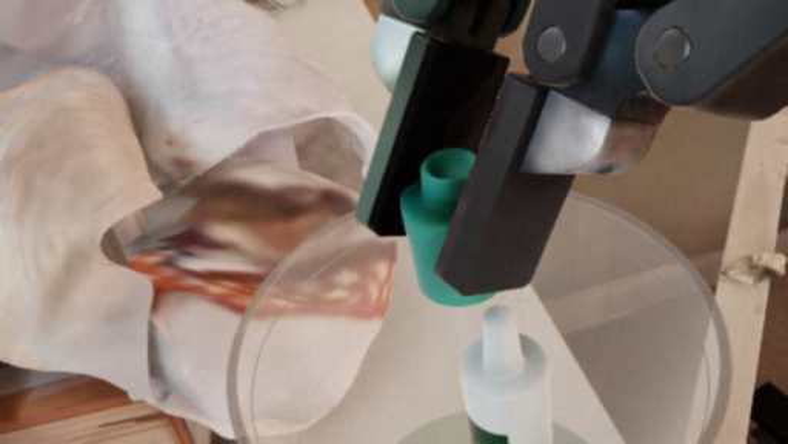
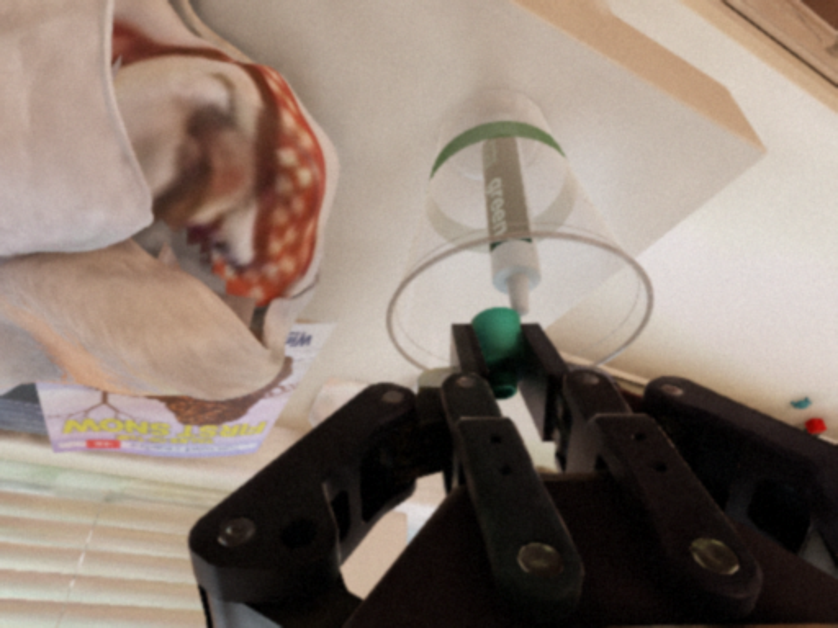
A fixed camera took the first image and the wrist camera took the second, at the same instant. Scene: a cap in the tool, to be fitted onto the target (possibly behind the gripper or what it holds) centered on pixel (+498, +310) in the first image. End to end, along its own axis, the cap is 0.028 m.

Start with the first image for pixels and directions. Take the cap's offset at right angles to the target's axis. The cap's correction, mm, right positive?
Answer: 6.2 mm

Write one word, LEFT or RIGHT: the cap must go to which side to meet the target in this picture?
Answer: RIGHT

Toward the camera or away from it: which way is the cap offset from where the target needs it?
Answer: Away

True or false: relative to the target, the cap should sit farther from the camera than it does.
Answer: False

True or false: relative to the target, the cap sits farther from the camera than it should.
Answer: True
